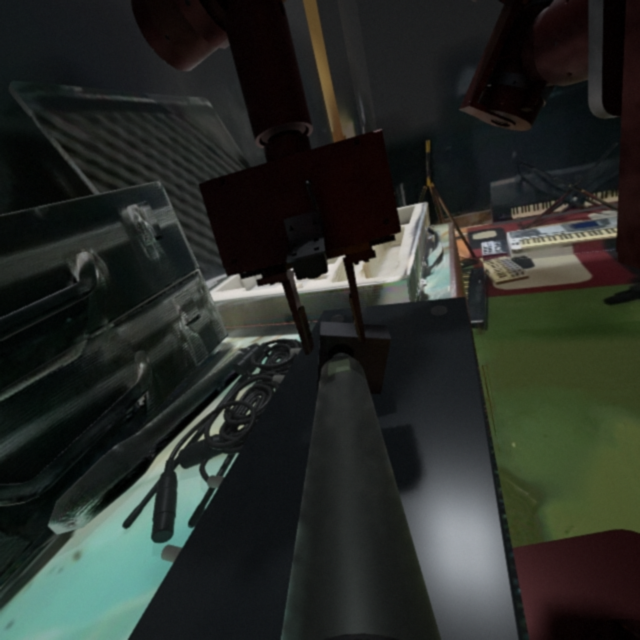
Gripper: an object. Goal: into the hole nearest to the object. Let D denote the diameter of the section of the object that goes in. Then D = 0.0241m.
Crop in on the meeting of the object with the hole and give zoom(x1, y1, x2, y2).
zoom(300, 300, 440, 440)
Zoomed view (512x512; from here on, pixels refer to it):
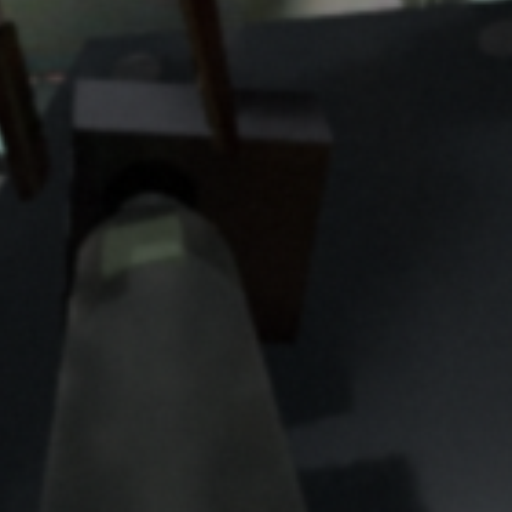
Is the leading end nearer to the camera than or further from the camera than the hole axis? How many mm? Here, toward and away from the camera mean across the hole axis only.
further, 2 mm
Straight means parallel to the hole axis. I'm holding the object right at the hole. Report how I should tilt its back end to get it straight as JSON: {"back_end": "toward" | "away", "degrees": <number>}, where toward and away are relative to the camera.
{"back_end": "away", "degrees": 15}
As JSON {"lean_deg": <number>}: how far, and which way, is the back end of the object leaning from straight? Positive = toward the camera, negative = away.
{"lean_deg": 15}
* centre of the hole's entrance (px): (150, 200)
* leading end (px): (152, 235)
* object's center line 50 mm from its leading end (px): (157, 313)
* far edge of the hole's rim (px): (153, 239)
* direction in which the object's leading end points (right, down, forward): [0.04, -0.20, 0.98]
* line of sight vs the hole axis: 33°
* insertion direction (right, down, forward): [0.01, -0.45, 0.89]
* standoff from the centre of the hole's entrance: 13 mm
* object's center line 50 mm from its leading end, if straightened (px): (163, 367)
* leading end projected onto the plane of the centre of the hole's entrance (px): (150, 206)
